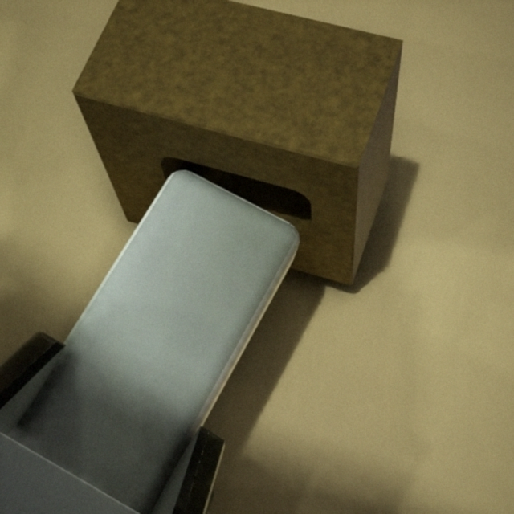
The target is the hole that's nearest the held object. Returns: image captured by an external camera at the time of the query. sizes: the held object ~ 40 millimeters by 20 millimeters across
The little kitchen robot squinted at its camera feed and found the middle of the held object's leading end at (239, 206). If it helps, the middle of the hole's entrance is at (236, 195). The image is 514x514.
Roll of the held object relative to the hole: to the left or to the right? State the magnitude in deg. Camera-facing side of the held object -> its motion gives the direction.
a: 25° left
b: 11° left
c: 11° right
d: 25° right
c
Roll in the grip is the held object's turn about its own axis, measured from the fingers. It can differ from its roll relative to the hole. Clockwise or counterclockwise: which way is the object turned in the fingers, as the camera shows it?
counterclockwise
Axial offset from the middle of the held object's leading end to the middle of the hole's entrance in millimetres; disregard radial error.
2 mm
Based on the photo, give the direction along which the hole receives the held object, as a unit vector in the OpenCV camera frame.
[0.33, -0.86, 0.39]
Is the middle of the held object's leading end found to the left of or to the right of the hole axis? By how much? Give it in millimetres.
2 mm right
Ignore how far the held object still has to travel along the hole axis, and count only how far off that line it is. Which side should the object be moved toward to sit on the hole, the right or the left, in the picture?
left
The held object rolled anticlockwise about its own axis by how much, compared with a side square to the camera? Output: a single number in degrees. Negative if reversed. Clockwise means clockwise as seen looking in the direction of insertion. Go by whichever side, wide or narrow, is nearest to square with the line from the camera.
8
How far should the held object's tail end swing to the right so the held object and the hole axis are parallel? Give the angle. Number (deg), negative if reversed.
8
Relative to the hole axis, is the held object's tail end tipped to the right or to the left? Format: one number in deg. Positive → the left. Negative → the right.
8
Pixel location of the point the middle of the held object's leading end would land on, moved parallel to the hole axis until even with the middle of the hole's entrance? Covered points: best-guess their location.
(242, 199)
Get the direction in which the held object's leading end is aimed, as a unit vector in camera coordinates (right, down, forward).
[0.46, -0.81, 0.35]
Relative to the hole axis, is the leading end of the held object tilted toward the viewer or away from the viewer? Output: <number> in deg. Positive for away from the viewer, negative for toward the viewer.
-2
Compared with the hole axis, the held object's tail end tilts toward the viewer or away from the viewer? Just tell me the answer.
Away
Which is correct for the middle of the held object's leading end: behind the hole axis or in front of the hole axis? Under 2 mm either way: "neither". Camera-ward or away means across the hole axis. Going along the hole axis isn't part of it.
neither
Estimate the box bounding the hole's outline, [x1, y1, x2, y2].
[157, 152, 312, 235]
